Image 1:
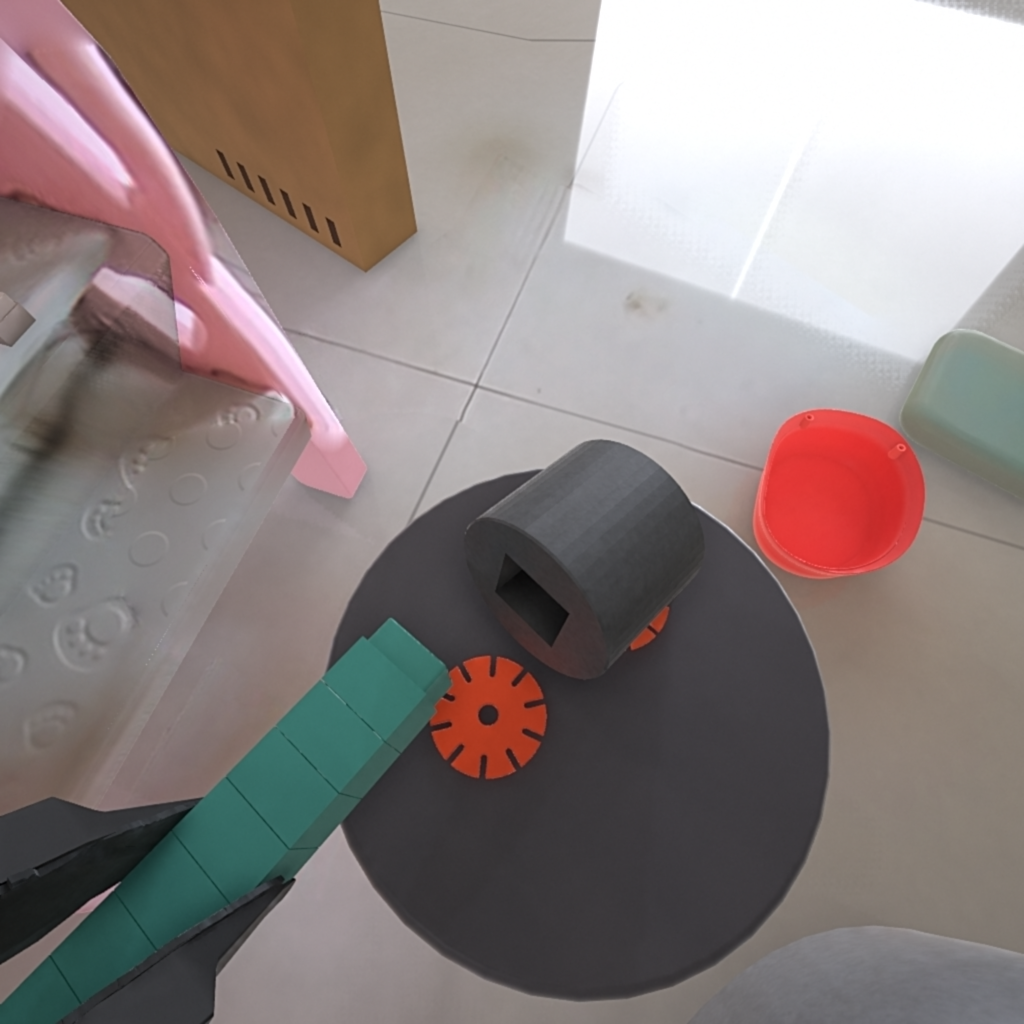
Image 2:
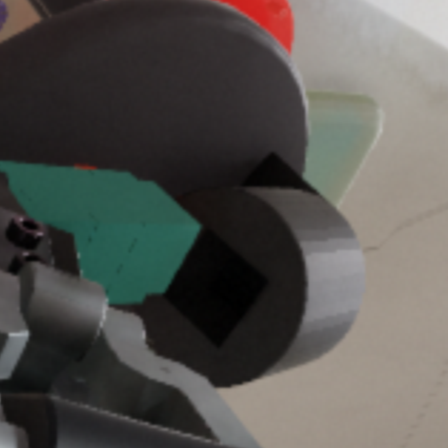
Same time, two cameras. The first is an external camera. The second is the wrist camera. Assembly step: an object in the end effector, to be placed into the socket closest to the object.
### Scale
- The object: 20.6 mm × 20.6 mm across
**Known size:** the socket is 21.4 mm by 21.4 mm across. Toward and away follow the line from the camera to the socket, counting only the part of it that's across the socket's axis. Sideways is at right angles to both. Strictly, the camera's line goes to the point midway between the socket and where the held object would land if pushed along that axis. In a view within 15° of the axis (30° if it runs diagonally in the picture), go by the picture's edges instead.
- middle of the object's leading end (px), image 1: (423, 651)
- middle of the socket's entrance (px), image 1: (529, 601)
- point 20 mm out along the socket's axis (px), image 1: (471, 652)
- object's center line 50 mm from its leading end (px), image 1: (261, 827)
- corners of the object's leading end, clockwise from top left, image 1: (389, 616), (446, 666), (454, 684), (402, 639)
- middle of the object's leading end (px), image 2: (158, 236)
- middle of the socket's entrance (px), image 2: (213, 287)
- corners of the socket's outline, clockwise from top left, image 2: (207, 226), (269, 280), (218, 349), (161, 294)
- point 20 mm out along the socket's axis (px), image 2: (172, 293)
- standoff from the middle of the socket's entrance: 26.0 mm
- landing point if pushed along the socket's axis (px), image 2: (213, 234)
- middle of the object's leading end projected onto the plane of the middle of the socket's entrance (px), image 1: (497, 589)

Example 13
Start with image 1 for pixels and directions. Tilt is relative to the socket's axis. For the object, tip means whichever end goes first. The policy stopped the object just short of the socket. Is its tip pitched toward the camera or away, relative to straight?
Its tip is pitched toward the camera.

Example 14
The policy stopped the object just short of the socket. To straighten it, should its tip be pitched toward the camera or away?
Its tip should be pitched away from the camera.

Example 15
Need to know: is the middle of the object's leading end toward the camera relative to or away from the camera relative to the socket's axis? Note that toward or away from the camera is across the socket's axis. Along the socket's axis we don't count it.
away

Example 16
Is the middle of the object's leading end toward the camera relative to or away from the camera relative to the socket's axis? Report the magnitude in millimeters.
away, 10.4 mm

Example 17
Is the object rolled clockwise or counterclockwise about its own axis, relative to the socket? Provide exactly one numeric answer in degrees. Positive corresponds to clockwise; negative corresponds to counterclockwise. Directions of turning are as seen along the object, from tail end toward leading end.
-3

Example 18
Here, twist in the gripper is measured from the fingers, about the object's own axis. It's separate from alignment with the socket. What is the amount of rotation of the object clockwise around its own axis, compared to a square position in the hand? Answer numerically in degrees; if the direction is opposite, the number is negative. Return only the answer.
-1
